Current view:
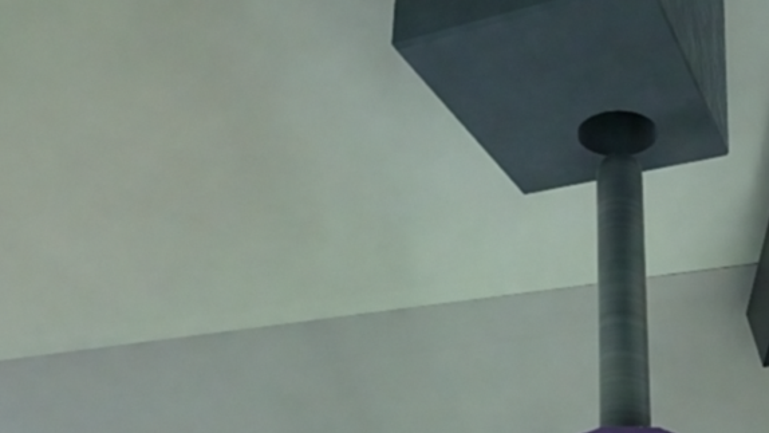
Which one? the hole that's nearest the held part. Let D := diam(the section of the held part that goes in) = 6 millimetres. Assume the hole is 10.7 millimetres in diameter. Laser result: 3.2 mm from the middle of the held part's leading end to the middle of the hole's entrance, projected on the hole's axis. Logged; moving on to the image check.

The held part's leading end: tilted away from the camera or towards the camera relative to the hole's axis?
Away

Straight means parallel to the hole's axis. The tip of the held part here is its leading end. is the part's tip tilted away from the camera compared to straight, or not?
yes

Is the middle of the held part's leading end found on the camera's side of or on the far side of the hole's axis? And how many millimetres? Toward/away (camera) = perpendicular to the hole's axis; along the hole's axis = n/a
0 mm

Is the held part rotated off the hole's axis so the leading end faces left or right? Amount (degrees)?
1 degree left

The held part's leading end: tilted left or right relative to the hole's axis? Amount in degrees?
1 degree left

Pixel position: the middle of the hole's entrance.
(617, 134)

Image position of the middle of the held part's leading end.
(618, 157)

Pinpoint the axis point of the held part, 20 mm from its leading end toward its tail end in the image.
(622, 288)

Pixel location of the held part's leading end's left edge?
(599, 157)

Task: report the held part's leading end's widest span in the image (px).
39

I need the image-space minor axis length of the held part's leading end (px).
26

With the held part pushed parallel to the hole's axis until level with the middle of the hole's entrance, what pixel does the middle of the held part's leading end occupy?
(619, 135)

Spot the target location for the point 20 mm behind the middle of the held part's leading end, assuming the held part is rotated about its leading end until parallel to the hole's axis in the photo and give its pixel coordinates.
(618, 298)

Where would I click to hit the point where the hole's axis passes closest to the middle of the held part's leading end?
(617, 155)
